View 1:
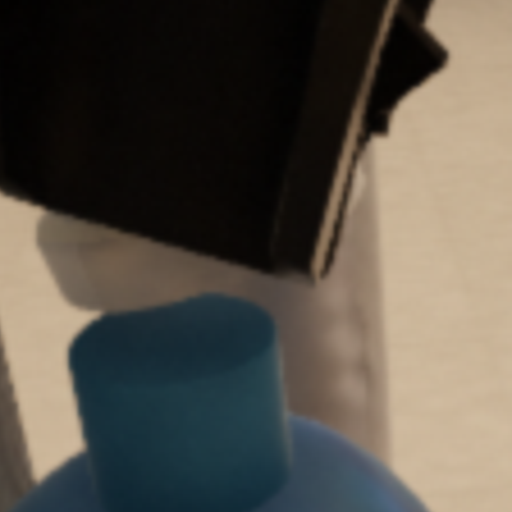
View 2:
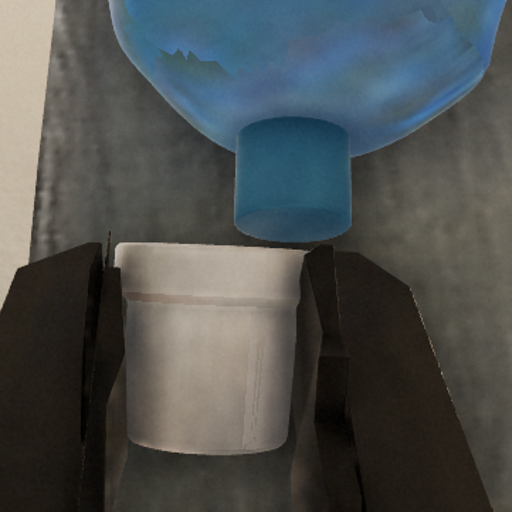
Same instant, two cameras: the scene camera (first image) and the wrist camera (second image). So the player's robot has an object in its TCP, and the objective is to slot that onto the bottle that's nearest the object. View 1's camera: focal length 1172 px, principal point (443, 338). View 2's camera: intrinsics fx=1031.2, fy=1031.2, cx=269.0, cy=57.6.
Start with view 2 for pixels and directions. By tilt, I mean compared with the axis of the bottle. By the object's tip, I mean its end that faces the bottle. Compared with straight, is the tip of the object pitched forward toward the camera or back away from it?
The tip is pitched forward toward the camera.
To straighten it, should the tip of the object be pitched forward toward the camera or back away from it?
The tip should be pitched back away from the camera.
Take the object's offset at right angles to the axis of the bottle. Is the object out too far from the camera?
No
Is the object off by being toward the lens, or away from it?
Toward the lens, 2.0 mm.
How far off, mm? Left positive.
9.8 mm
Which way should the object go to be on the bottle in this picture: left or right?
right
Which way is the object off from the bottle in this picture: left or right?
left
